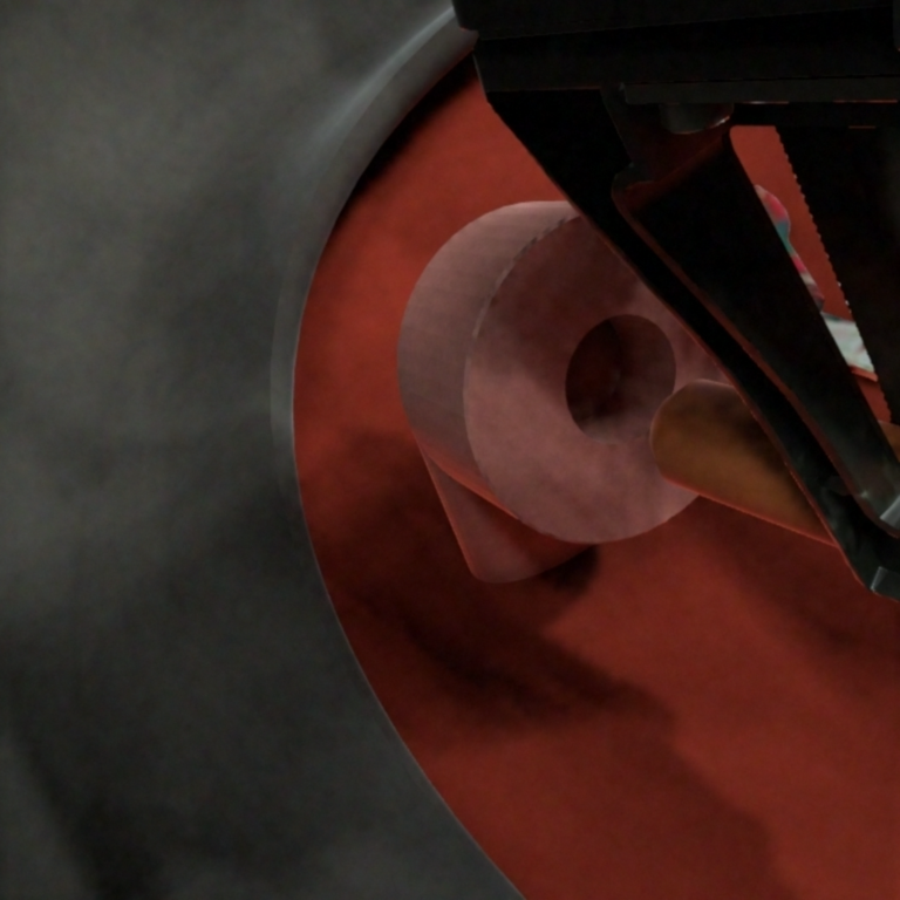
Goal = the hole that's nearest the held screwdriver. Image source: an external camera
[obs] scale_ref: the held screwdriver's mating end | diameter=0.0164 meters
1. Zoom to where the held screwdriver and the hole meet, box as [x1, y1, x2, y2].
[510, 210, 830, 530]
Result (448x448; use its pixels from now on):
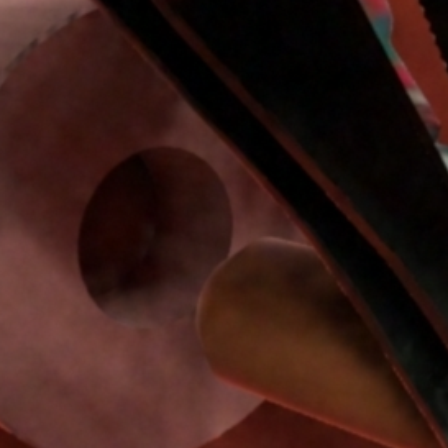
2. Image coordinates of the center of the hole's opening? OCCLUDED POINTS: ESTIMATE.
(157, 238)
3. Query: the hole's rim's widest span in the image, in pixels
186 px
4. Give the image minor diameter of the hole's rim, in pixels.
150 px
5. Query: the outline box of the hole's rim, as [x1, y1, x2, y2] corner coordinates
[77, 146, 232, 328]
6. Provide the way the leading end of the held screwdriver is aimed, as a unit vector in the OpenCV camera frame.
[-0.67, -0.28, 0.68]
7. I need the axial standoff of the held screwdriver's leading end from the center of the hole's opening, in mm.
13 mm
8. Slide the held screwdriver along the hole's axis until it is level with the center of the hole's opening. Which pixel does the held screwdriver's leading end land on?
(151, 278)
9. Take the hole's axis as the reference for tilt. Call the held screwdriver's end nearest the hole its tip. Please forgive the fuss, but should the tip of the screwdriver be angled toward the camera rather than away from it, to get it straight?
No
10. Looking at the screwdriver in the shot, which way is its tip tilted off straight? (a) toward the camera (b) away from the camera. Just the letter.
a
